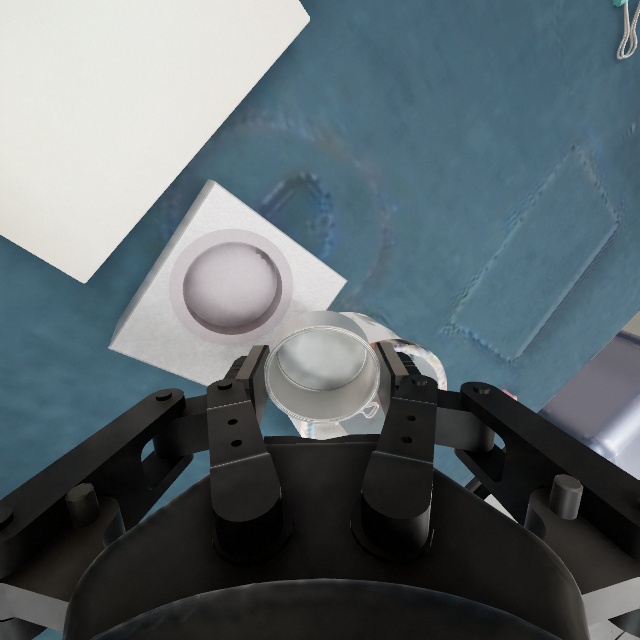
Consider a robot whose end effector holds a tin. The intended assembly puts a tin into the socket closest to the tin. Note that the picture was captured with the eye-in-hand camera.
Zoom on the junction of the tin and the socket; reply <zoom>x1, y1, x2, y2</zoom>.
<zoom>90, 150, 410, 470</zoom>
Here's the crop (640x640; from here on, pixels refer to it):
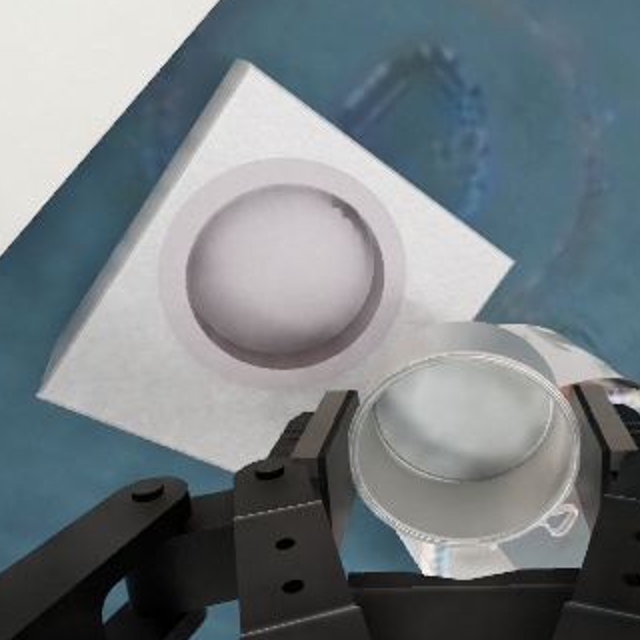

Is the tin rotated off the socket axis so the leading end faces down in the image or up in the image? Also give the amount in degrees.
Up, 1°

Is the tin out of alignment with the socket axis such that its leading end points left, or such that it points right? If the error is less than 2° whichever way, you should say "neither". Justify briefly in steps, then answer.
Leading end at (463,406)
20 mm back along its center line: (464,454)
If it were straight, that would be at (497,449)
The difference has a component of 31.2 px left
At about 4.31 px/mm, that's 31.2 / 4.31 = 7.2 mm
Its rear end leans asin(7.2 / 20) = 21° that way, so its leading end points right
Answer: Right

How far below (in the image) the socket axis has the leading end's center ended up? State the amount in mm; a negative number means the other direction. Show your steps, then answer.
Leading end at (463,406), socket at (290,281)
Gap along the axis ≈ 34.5 mm
Pushed straight in, it lands at (418,350)
Its miss has a component of 85.9 px down in the image
Scale that way ≈ 3.4 px/mm
Offset = 85.9 / 3.4 = 25.3 mm
Answer: 25.3

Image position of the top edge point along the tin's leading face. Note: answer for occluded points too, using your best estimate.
(463,318)

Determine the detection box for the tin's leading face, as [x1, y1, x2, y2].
[367, 318, 559, 483]

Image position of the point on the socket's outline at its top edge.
(279,183)

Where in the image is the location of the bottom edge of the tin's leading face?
(463,483)

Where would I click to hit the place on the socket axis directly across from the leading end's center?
(315,332)

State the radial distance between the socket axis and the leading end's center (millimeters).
42.2 mm
